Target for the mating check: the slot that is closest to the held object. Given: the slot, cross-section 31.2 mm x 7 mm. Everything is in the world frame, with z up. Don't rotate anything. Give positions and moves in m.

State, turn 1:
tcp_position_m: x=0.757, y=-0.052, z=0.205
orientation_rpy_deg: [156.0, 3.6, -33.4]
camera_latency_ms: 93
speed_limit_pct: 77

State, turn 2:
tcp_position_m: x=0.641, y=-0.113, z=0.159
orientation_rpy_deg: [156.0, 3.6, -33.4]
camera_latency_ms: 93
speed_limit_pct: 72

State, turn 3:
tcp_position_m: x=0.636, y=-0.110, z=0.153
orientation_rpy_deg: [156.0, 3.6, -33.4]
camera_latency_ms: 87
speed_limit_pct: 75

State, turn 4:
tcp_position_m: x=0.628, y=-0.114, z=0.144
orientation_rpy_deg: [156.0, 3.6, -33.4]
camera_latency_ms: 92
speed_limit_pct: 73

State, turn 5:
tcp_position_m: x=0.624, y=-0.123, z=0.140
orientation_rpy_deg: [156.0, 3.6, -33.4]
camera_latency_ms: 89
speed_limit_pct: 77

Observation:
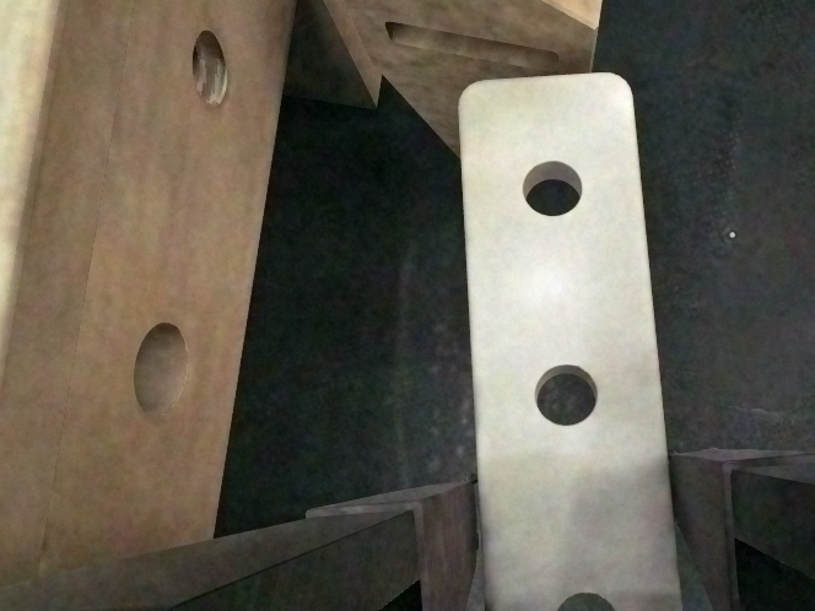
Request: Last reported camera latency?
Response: 89 ms

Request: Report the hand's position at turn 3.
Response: x=0.636, y=-0.110, z=0.153
